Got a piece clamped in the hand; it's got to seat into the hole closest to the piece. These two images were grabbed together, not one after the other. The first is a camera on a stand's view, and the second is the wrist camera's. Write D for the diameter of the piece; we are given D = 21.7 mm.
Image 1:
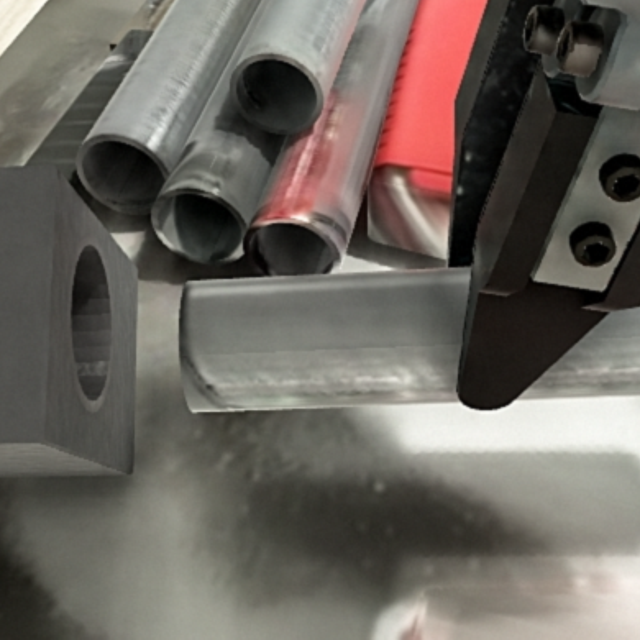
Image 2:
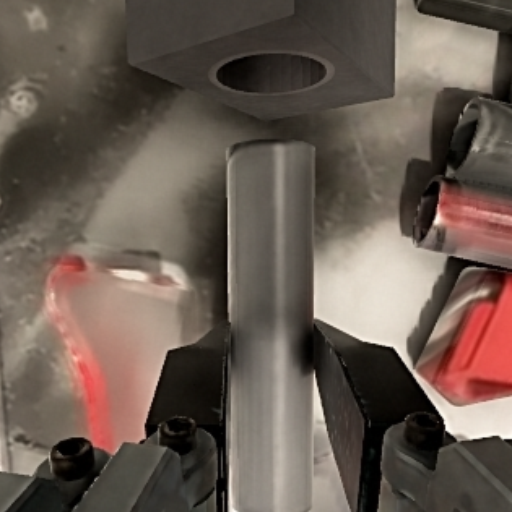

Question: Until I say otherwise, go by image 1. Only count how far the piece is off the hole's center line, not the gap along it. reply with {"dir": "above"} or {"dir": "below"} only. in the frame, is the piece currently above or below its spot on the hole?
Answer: {"dir": "below"}

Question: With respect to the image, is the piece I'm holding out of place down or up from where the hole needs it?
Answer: down

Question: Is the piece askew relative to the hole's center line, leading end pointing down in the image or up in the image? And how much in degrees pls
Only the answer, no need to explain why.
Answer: Down, 1°

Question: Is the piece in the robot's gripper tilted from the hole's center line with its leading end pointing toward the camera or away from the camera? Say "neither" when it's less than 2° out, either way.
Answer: neither

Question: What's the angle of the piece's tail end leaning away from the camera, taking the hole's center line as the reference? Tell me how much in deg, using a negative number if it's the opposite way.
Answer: -1

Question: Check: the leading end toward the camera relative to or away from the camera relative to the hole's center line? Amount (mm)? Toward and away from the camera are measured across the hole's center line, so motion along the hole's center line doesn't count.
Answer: Away, 4 mm
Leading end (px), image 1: [191, 346]
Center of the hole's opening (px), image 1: [92, 322]
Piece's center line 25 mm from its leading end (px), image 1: [341, 339]
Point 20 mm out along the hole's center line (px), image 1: [212, 318]
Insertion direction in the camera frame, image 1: [-0.99, 0.04, 0.11]
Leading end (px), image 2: [270, 150]
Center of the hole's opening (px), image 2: [271, 75]
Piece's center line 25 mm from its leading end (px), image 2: [270, 250]
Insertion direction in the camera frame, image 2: [-0.02, -0.99, -0.11]
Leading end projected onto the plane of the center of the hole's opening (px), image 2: [269, 84]
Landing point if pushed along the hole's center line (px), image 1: [99, 348]
